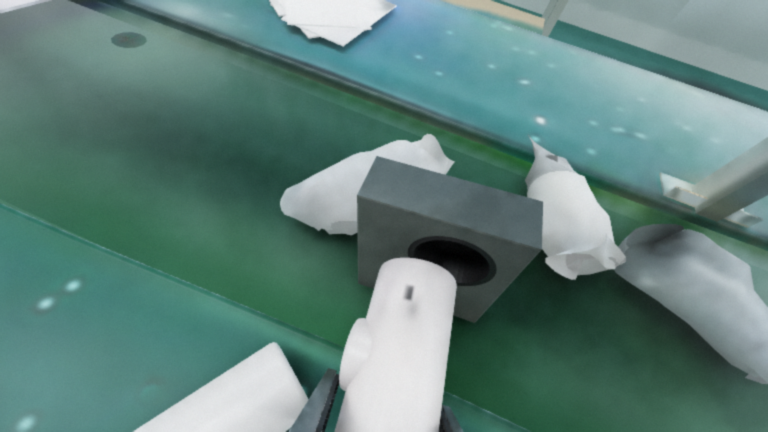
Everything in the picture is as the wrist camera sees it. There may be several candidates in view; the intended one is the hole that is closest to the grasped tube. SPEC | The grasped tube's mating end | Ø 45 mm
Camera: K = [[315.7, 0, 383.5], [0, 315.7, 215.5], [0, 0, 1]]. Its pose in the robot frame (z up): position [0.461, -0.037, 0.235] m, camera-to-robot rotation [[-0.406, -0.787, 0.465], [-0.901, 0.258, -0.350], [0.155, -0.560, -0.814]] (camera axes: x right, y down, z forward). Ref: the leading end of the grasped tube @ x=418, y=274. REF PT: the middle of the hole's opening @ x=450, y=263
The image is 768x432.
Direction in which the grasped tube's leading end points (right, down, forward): [0.24, -0.80, 0.54]
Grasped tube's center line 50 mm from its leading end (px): x=399, y=365

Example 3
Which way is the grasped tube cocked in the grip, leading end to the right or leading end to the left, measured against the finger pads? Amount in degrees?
Left, 1.1°
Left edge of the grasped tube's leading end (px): x=382, y=266
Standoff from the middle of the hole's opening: 14.0 mm

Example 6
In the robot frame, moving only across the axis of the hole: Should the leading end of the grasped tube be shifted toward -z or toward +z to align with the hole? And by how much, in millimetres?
+z, 1.7 mm
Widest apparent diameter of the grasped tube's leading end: 75 px
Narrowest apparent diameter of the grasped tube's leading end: 31 px
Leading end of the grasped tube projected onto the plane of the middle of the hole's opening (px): x=423, y=254

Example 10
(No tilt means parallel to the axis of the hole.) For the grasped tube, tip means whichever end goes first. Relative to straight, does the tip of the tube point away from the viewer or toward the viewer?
toward

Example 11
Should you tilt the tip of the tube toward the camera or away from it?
away

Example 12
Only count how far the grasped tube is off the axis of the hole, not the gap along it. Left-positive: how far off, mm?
16.4 mm

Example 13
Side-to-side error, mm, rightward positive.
-16.4 mm
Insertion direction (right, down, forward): [0.31, -0.75, 0.58]

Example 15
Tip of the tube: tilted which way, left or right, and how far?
4.2° to the left

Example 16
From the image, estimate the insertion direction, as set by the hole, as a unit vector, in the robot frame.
[0.73, -0.68, 0.00]

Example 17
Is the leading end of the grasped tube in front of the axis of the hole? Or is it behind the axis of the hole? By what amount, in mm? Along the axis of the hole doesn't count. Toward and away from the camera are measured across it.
In front, 1.1 mm
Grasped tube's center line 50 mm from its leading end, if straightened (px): x=392, y=361

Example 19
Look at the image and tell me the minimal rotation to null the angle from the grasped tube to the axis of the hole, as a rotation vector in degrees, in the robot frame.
[2, 2, -5]

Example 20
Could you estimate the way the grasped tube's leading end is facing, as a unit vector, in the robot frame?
[0.79, -0.61, 0.05]
